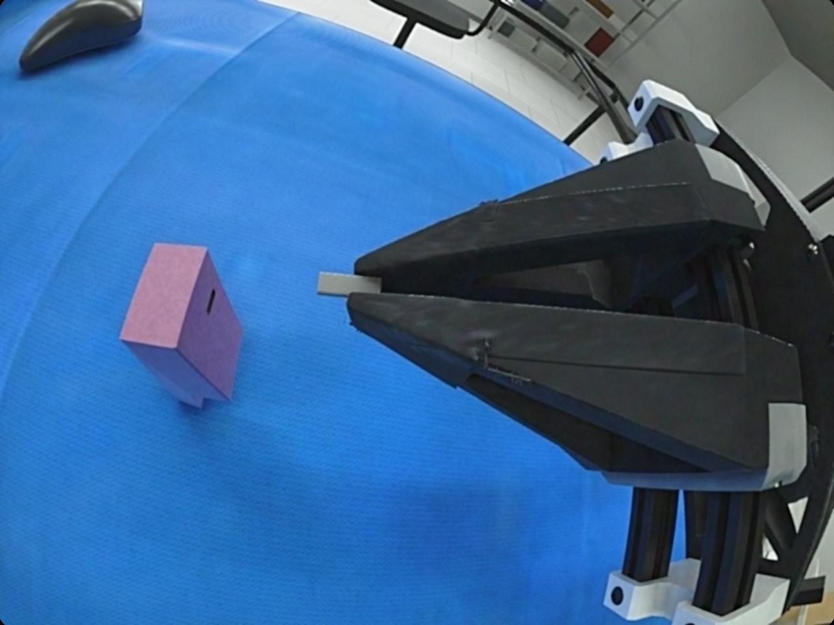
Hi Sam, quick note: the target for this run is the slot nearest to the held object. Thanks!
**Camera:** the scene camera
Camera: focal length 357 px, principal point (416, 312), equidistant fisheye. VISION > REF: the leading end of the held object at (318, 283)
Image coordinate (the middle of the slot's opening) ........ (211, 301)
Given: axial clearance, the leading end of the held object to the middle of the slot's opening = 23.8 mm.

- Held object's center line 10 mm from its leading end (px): (365, 288)
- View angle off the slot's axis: 69 deg
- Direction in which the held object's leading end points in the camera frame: [-0.98, -0.09, -0.18]
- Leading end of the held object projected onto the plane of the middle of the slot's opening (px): (213, 272)
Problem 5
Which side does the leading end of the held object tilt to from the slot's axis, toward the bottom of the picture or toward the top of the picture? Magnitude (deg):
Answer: 1 deg down
